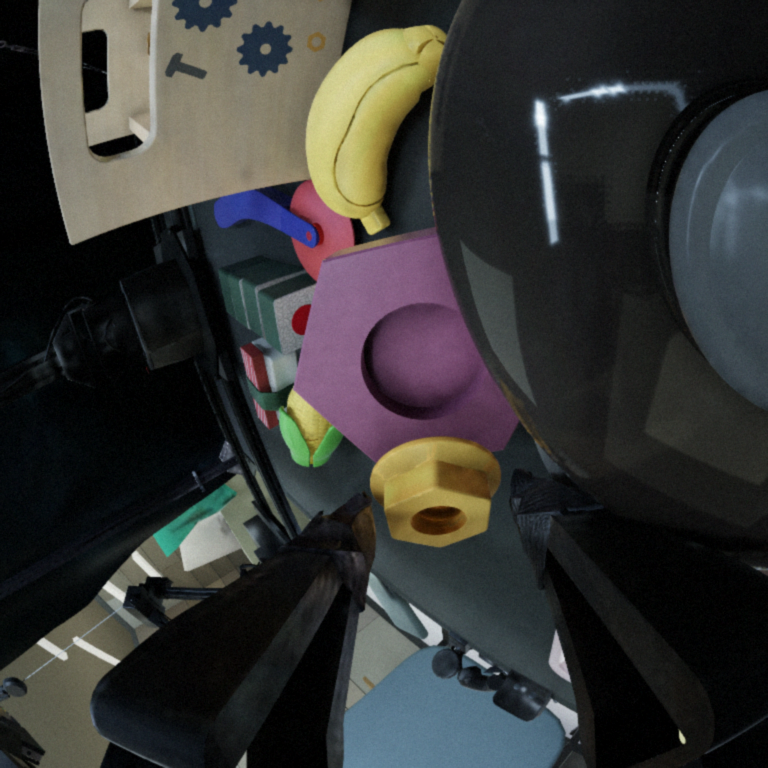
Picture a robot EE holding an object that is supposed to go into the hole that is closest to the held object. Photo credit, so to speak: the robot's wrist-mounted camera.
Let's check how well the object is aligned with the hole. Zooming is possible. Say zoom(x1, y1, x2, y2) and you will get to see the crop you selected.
zoom(240, 200, 630, 590)
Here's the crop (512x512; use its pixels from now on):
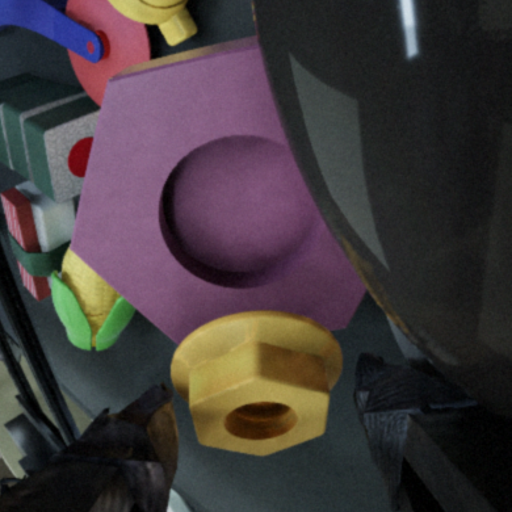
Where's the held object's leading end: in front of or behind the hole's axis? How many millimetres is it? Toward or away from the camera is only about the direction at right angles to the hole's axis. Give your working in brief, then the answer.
Leading end at (256, 367), hole at (242, 216)
Gap along the axis ≈ 22.5 mm
Pushed straight in, it lands at (252, 306)
Its miss has a component of 89.7 px away from the viewer
Scale that way ≈ 3.85 px/mm
Offset = 89.7 / 3.85 = 23.3 mm
Answer: Behind, 23.3 mm
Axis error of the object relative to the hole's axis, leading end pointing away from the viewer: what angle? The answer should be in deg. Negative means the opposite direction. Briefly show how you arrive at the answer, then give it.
If it were straight, the object would be seen about 41° from end-on
It's seen about 53° from end-on
Its tail end leans 53 - 41 = 12° away from the viewer, so its leading end points toward the viewer
Answer: -12
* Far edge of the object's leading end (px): (259, 412)
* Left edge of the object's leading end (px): (172, 373)
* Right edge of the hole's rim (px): (325, 209)
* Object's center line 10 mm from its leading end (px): (260, 409)
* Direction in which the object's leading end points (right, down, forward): [0.03, -0.61, 0.79]
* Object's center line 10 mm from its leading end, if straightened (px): (259, 402)
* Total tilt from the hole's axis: 12 degrees
